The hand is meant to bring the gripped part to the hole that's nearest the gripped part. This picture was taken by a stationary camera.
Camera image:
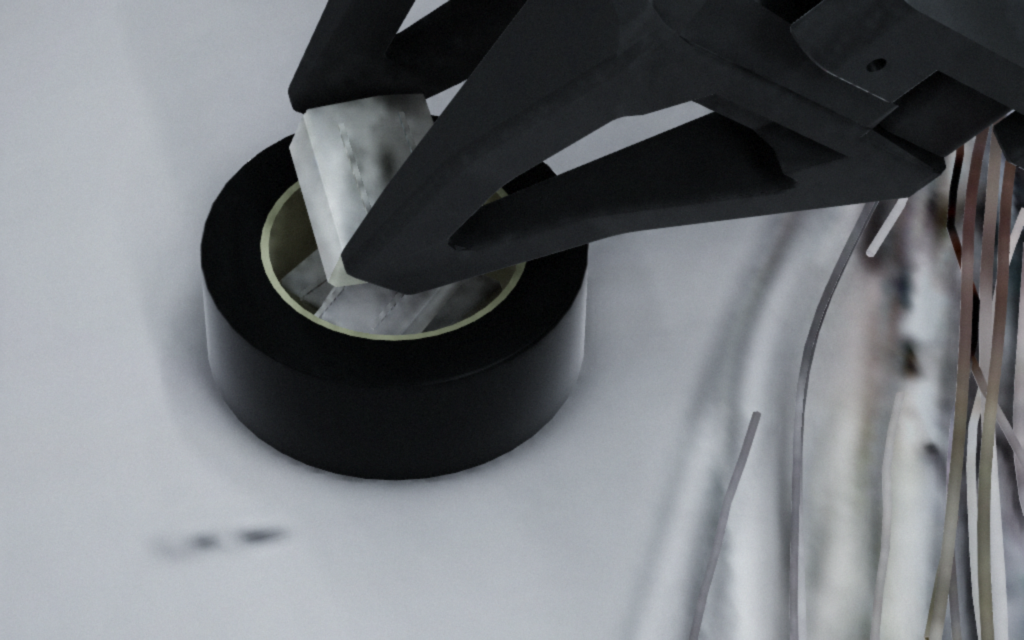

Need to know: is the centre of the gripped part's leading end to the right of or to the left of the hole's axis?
Left
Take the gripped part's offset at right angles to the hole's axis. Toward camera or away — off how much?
0.7 mm toward the camera.
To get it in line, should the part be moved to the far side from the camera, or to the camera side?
To the far side from the camera, 0.7 mm.
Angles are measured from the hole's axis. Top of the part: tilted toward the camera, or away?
Toward
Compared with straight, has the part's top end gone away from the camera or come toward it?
Toward
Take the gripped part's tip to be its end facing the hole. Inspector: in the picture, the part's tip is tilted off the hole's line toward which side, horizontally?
Left
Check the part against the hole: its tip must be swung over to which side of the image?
Right
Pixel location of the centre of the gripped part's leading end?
[368, 203]
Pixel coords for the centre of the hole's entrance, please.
[394, 242]
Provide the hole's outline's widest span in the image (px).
252
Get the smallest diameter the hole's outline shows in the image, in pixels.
178
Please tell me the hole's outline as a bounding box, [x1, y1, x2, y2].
[268, 155, 520, 333]
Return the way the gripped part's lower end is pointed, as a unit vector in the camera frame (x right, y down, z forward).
[-0.31, 0.57, 0.76]
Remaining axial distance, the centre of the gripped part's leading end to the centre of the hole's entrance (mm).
8.7 mm
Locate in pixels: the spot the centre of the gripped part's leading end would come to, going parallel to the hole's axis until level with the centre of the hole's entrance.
[369, 246]
